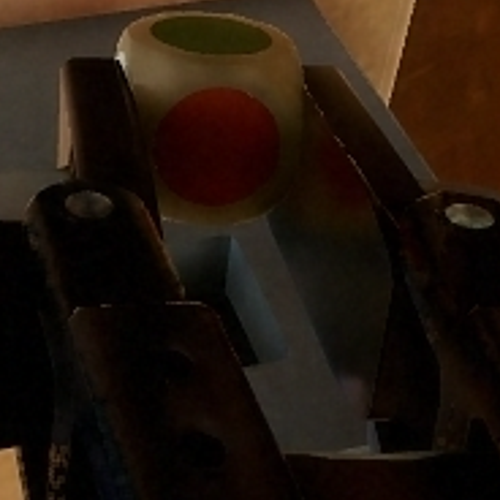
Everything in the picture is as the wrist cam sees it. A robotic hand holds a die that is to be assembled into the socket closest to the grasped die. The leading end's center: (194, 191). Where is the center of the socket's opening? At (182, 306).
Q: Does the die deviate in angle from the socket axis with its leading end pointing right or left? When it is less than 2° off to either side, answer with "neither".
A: neither
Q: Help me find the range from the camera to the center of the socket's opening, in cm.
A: 20.0 cm
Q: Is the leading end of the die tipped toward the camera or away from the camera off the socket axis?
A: Toward
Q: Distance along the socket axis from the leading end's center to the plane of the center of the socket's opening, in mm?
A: 27.0 mm
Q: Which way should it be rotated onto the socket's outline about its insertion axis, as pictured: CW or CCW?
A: CCW
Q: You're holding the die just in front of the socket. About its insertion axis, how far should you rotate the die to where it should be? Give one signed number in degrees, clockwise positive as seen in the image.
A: -11°
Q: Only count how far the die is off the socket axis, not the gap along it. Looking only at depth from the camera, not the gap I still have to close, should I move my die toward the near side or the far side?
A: Toward the far side.
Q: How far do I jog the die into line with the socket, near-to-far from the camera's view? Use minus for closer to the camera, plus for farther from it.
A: +5.1 mm
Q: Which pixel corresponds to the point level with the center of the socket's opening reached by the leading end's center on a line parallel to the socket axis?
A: (180, 334)
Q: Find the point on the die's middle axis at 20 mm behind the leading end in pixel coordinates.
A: (209, 42)
